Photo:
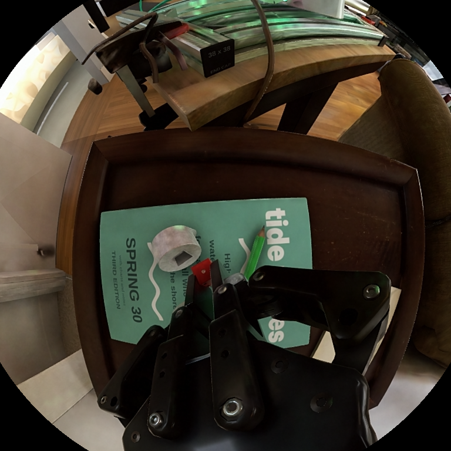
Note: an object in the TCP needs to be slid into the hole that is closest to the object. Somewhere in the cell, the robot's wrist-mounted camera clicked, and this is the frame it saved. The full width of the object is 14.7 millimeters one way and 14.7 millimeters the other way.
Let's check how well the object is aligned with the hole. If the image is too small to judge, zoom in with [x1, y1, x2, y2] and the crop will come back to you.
[140, 210, 240, 310]
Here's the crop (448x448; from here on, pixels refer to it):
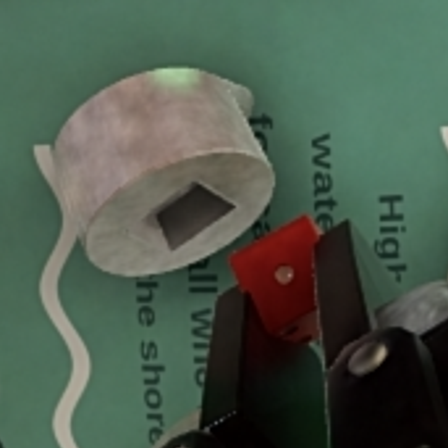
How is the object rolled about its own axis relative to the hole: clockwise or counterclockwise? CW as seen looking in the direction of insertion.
Clockwise
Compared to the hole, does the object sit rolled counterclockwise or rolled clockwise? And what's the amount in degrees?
Clockwise, 6°
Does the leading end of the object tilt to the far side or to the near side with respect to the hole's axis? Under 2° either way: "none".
none
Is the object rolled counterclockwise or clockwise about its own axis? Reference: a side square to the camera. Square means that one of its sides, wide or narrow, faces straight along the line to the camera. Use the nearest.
Counterclockwise
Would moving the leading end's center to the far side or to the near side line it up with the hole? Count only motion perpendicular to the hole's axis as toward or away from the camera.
Far side
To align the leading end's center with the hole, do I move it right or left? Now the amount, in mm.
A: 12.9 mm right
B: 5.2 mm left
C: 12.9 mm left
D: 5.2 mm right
C
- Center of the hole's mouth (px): (182, 218)
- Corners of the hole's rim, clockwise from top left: (125, 231), (195, 181), (236, 206), (171, 252)
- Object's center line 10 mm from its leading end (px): (304, 299)
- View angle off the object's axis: 66°
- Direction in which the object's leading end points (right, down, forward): [-0.44, -0.73, 0.53]
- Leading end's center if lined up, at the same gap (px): (218, 294)
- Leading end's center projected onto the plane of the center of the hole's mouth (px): (240, 172)
